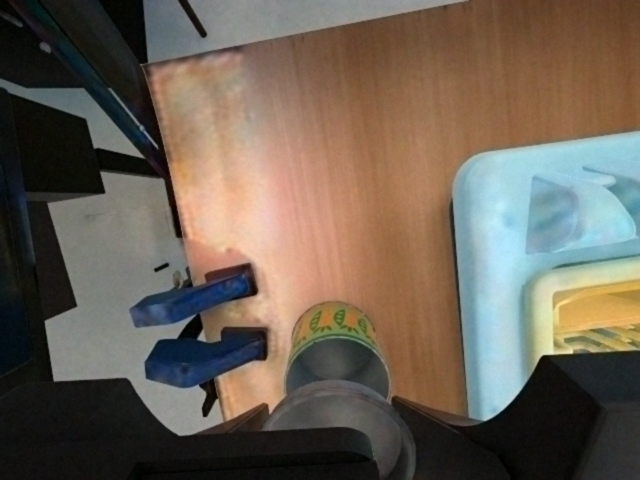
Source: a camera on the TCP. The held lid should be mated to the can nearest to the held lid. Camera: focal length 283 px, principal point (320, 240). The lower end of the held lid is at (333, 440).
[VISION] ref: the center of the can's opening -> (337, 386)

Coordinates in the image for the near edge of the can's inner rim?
(334, 338)
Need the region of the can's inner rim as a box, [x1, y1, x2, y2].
[286, 338, 388, 432]
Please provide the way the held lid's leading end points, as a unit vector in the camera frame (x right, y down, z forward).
[-0.01, -0.19, 0.98]
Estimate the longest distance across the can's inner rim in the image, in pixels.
103 px
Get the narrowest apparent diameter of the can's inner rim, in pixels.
93 px
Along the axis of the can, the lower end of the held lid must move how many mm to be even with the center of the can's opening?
45 mm
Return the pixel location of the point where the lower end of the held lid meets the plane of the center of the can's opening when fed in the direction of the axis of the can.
(330, 375)
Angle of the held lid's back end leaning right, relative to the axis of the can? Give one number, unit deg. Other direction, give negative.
1
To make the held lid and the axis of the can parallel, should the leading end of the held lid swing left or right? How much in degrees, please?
Right, 1 deg
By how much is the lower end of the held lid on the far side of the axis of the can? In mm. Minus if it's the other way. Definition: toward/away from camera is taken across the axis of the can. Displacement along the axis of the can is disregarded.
-7
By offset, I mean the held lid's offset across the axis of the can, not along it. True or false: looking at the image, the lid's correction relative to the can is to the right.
True
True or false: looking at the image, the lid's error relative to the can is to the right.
False
